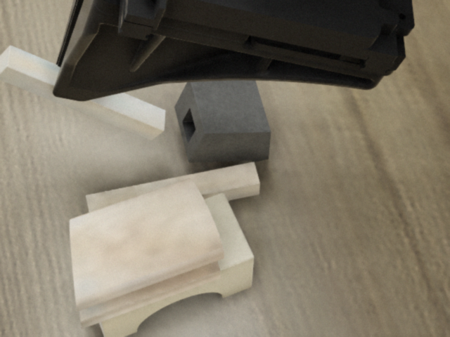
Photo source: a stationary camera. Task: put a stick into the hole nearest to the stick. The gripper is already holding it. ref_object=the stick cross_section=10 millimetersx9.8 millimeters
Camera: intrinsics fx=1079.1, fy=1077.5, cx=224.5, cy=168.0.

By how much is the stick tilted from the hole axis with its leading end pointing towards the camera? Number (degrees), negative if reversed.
-8
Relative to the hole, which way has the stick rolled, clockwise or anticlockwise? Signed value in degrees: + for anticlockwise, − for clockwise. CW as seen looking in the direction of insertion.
-5
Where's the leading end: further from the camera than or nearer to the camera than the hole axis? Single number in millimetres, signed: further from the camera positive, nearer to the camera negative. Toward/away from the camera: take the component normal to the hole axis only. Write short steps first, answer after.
Leading end at (158, 125), hole at (188, 125)
Gap along the axis ≈ 10.9 mm
Pushed straight in, it lands at (183, 125)
Its miss has a component of 5.0 px further from the camera
Scale that way ≈ 0.9 px/mm
Offset = 5.0 / 0.9 = 5.6 mm
So: 5.6
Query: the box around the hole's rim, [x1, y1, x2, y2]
[182, 107, 195, 143]
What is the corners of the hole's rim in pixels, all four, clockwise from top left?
(189, 107), (195, 129), (187, 143), (182, 121)
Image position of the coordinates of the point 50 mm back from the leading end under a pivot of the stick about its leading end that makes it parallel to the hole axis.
(35, 128)
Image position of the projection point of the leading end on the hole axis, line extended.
(163, 126)
